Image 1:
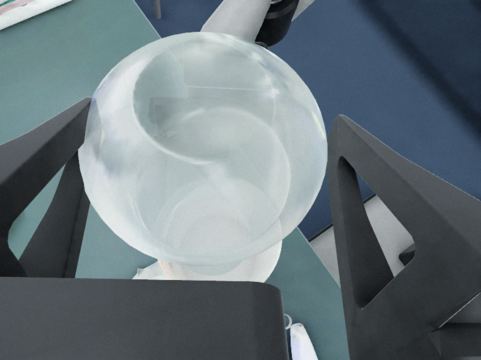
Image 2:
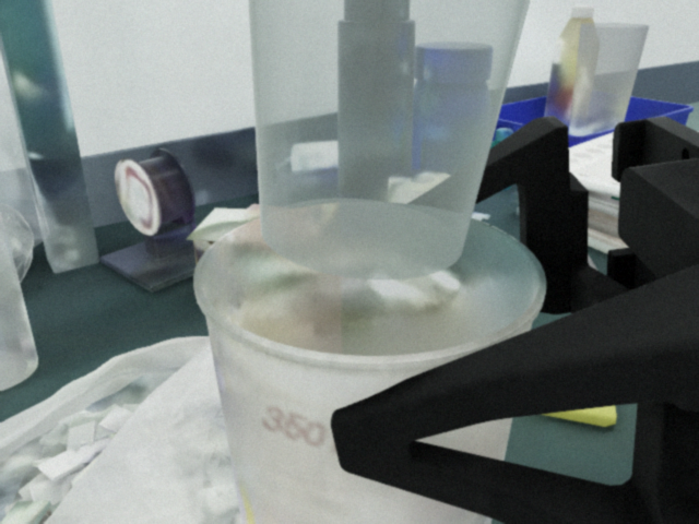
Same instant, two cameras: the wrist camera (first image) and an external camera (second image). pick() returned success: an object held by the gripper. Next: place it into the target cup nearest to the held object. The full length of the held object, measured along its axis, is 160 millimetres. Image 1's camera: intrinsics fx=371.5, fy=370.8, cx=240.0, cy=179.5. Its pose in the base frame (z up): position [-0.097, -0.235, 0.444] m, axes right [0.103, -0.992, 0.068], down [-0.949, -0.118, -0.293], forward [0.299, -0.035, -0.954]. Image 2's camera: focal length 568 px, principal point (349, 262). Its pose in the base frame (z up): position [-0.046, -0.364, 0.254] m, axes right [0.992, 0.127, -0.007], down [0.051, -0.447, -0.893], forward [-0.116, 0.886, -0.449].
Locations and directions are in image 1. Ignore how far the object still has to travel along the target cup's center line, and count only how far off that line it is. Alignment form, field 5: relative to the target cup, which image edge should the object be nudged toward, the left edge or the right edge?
Right edge
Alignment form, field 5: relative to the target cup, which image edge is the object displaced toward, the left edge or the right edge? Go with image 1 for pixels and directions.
Left edge
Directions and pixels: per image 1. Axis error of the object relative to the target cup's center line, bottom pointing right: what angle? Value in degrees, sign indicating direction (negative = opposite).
1
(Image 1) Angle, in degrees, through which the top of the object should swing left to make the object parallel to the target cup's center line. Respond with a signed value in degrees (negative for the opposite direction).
-1
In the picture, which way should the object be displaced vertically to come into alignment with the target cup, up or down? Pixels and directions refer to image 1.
Up
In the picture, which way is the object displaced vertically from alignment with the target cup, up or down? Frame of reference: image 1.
Down
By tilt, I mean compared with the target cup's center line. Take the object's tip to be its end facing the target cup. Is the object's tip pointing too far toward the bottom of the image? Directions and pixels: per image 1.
Yes
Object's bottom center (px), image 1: (212, 236)
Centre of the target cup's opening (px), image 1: (218, 234)
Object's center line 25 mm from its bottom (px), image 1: (211, 226)
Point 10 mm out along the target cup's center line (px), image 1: (218, 232)
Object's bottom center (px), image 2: (362, 232)
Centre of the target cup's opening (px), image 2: (368, 260)
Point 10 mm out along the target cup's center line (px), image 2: (369, 224)
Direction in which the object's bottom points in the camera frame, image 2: [-0.09, 0.90, 0.44]
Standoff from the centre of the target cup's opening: 6 mm
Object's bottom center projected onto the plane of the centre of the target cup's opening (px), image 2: (362, 252)
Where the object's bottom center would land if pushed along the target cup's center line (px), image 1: (212, 237)
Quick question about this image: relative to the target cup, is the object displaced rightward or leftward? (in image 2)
It's displaced leftward.
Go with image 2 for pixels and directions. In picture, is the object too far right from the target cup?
No
